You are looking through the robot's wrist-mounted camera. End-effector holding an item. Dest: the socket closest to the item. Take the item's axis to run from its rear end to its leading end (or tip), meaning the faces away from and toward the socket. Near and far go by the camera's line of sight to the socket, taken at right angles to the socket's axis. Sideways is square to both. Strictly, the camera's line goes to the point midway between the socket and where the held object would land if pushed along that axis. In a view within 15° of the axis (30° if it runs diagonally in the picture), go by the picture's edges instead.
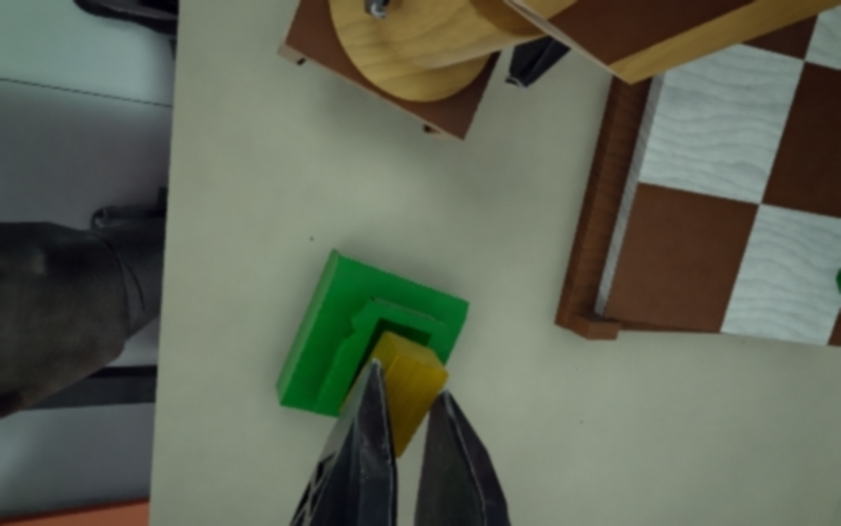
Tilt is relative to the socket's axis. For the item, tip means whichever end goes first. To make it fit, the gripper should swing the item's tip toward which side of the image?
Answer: Left

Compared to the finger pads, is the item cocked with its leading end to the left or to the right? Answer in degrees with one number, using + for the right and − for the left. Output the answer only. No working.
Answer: 0

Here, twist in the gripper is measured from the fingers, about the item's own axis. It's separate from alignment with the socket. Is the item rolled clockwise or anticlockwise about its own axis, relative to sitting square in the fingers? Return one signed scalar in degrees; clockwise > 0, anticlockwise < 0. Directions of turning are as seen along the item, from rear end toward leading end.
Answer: 8

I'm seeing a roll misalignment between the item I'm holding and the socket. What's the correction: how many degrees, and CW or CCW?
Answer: 5° CCW

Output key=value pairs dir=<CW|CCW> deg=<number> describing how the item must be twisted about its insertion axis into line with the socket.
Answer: dir=CCW deg=5

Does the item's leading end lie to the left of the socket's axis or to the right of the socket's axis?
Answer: Left

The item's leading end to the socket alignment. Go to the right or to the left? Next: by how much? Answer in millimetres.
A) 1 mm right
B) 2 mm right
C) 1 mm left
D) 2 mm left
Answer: B

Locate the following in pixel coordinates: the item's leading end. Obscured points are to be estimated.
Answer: (386, 379)

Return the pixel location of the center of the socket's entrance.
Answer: (387, 369)

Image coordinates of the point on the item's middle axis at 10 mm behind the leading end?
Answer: (395, 400)

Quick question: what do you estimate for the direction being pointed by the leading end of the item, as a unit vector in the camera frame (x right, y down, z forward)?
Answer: [-0.29, -0.28, 0.91]

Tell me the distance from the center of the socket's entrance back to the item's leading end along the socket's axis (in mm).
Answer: 4 mm
